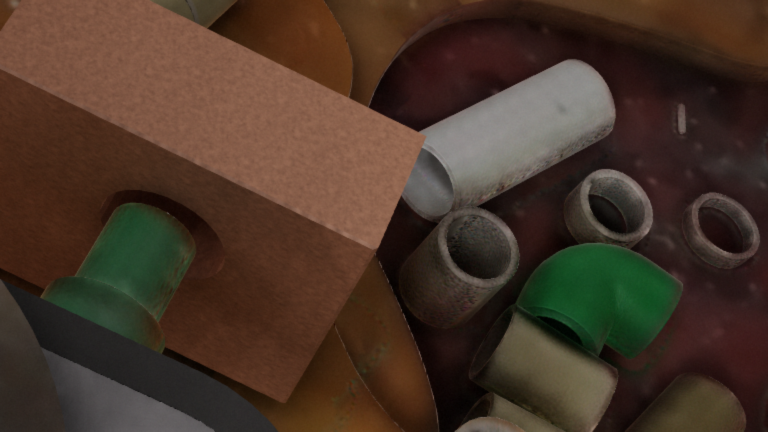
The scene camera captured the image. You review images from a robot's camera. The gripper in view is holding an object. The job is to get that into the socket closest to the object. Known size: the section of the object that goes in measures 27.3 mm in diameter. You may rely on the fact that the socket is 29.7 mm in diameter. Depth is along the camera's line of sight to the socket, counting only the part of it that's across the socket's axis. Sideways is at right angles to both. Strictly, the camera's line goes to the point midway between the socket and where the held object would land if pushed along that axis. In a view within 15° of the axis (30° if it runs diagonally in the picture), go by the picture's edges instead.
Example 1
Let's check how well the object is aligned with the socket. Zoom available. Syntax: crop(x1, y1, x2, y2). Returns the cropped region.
crop(10, 120, 310, 420)
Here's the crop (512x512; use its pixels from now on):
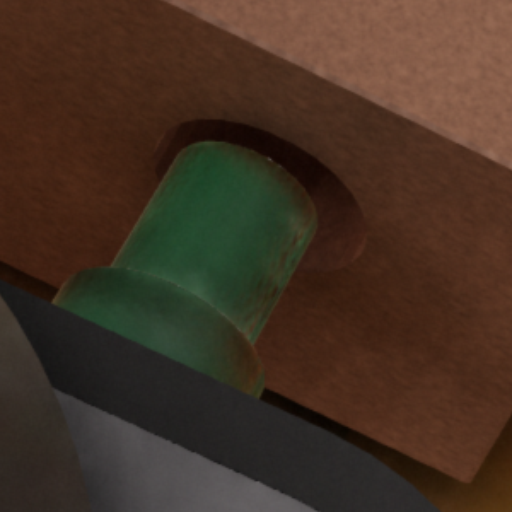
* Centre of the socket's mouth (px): (259, 198)
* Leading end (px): (247, 191)
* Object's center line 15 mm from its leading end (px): (197, 282)
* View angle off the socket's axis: 58°
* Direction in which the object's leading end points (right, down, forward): [0.34, -0.74, 0.59]
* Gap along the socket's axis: 3.1 mm
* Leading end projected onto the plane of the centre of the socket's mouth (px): (257, 173)
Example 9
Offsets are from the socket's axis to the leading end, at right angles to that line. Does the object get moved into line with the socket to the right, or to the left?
right
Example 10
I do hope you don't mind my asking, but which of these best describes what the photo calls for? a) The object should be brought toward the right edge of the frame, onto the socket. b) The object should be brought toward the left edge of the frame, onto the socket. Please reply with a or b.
a
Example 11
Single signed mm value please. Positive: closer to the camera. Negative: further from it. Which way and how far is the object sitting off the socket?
4.9
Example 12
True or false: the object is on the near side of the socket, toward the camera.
True
